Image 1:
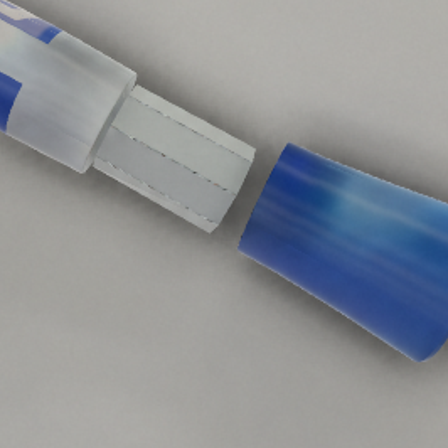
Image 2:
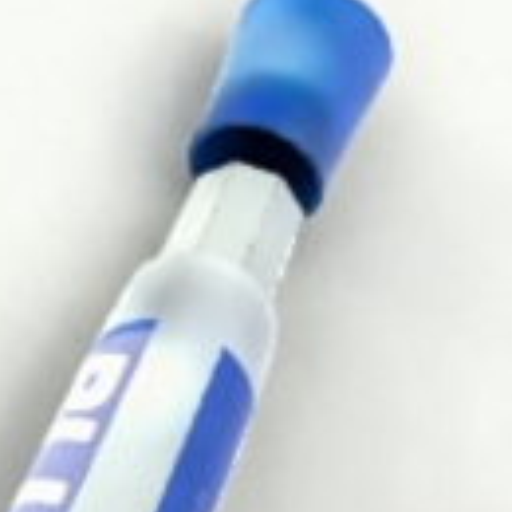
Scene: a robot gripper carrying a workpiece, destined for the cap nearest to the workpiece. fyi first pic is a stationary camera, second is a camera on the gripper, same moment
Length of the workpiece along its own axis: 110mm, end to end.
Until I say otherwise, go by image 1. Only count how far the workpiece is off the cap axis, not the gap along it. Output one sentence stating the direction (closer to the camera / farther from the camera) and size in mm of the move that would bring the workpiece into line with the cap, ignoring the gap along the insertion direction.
Move it 1.8 mm closer to the camera.
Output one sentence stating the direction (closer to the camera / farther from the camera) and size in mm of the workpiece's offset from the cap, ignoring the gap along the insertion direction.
The workpiece is 1.8 mm farther from the camera.
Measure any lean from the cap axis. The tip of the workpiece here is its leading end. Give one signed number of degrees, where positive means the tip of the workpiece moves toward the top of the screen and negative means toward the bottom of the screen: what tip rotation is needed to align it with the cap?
2.3
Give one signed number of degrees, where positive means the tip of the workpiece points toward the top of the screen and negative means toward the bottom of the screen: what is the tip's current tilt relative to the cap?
-2.3
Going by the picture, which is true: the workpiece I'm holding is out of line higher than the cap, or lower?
lower
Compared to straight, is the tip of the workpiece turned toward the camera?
No
